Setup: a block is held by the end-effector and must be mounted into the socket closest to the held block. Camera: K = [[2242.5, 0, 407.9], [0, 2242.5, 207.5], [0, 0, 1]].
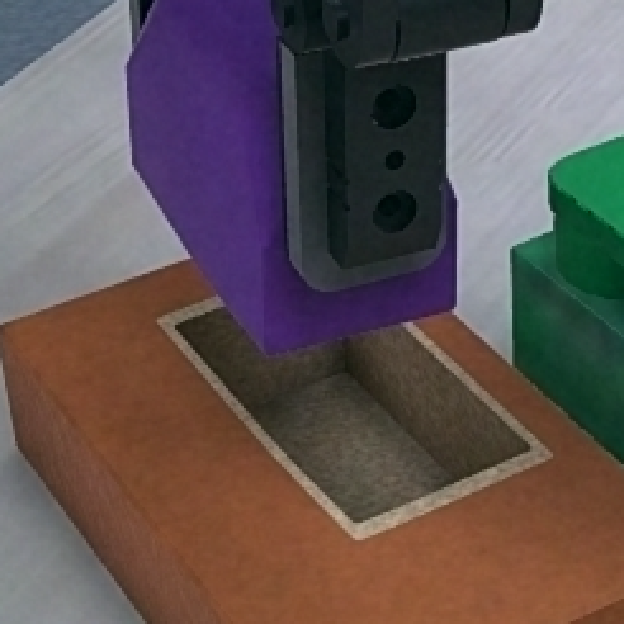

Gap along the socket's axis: 31.6 mm
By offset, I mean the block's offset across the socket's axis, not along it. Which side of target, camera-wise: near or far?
Near.
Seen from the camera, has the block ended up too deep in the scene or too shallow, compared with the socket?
Too shallow
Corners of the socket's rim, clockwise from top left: x=169, y=325, x=337, y=264, x=535, y=450, x=351, y=527
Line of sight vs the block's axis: 59°
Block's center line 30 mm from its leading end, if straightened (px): x=266, y=69
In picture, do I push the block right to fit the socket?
Yes
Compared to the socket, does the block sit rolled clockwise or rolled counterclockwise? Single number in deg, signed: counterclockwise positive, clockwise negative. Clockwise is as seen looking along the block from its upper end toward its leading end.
-6
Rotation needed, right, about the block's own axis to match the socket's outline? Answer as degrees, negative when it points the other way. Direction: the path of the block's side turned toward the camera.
+6
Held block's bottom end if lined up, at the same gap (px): x=329, y=223
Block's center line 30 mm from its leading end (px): x=279, y=66
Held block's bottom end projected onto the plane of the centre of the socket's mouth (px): x=299, y=400
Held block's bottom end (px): x=283, y=238
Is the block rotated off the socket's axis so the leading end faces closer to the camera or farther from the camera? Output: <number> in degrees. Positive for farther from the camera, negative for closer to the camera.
-1
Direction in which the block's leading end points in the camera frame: [-0.01, 0.86, 0.51]
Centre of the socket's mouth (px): x=343, y=384
